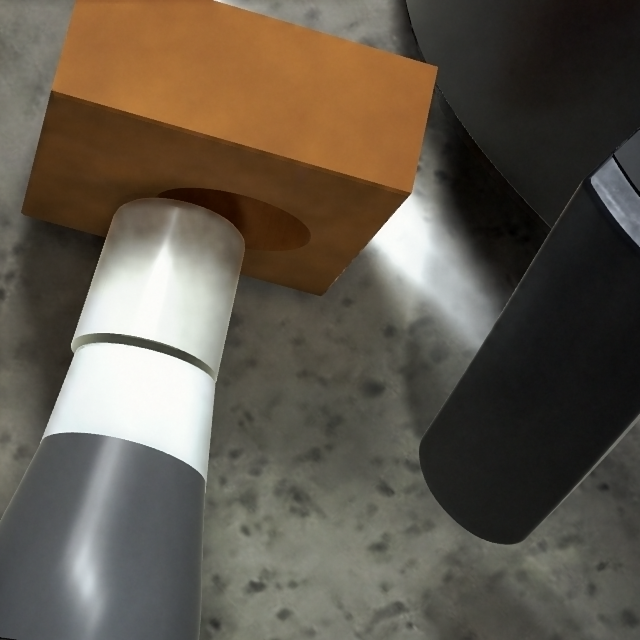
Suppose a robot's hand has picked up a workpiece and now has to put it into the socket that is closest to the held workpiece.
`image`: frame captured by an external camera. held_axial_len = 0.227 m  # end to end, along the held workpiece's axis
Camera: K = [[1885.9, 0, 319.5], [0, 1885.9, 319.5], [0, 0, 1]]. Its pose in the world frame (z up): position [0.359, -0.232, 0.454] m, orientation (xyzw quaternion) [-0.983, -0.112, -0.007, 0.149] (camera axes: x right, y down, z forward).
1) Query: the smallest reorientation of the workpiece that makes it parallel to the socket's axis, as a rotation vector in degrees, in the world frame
[4, 0, 0]
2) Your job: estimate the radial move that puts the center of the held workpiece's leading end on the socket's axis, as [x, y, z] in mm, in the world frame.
[11.2, 0.1, -0.2]
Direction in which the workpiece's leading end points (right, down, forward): [0.20, -0.91, 0.37]
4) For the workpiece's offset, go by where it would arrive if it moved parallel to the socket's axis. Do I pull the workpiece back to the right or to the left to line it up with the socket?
right
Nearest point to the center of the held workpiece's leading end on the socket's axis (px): (229, 234)
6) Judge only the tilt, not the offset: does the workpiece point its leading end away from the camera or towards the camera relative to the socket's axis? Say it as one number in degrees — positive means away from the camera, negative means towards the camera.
+4
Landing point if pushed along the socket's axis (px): (185, 210)
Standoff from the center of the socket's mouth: 3.4 mm
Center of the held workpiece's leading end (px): (181, 223)
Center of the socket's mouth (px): (232, 220)
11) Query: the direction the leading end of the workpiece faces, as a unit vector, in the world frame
[-0.02, 1.00, -0.08]
